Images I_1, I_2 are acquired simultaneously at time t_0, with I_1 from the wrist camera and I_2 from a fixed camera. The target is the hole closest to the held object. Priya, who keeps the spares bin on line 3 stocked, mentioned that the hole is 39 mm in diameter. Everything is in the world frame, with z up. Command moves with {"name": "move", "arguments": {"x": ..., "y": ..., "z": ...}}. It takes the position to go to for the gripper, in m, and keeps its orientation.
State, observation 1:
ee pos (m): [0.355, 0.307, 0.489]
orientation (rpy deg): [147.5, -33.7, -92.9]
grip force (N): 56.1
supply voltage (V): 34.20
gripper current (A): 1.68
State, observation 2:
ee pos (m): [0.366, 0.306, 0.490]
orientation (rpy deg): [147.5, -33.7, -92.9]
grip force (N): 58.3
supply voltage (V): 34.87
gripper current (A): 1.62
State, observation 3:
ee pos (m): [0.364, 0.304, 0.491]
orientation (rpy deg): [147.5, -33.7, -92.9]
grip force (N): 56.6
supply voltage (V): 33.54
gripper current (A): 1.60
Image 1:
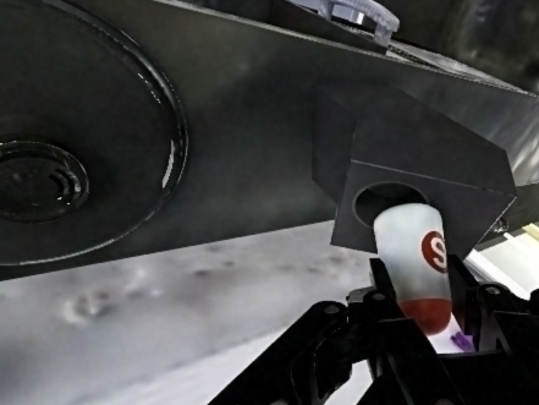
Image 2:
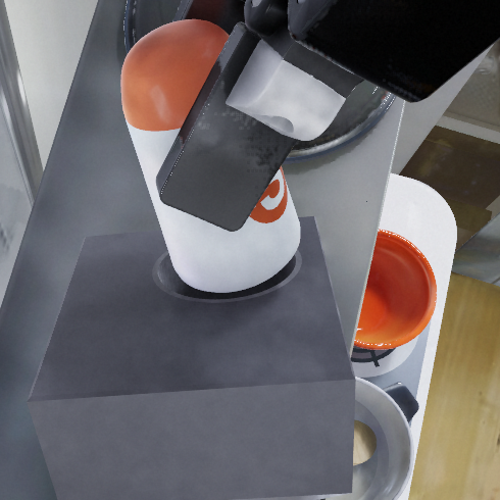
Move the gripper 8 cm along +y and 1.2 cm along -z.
{"name": "move", "arguments": {"x": 0.364, "y": 0.384, "z": 0.479}}
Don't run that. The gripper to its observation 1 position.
{"name": "move", "arguments": {"x": 0.355, "y": 0.307, "z": 0.489}}
